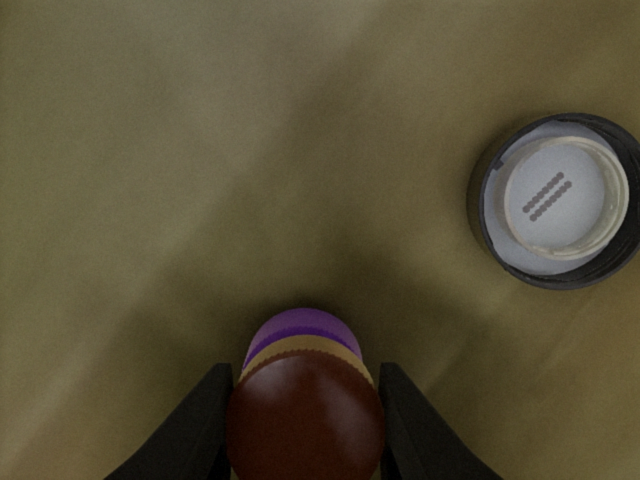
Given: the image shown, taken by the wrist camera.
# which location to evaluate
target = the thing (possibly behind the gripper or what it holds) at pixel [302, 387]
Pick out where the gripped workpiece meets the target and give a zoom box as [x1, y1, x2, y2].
[40, 100, 420, 480]
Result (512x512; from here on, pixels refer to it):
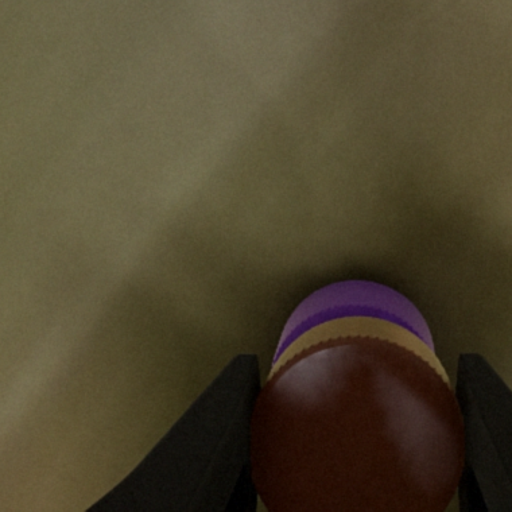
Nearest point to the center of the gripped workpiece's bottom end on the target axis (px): (349, 450)
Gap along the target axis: 23.1 mm
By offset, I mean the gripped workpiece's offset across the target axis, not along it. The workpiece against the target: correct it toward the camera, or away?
away
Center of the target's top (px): (354, 387)
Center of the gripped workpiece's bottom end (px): (358, 411)
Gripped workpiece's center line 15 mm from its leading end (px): (356, 443)
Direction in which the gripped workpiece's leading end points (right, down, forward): [-0.01, 0.01, 1.00]
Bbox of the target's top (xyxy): [269, 306, 438, 465]
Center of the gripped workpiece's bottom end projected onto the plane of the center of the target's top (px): (361, 354)
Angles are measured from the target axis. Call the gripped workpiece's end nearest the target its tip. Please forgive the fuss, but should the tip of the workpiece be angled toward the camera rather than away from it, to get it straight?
Yes
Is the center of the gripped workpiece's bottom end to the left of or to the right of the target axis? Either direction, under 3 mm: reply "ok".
ok
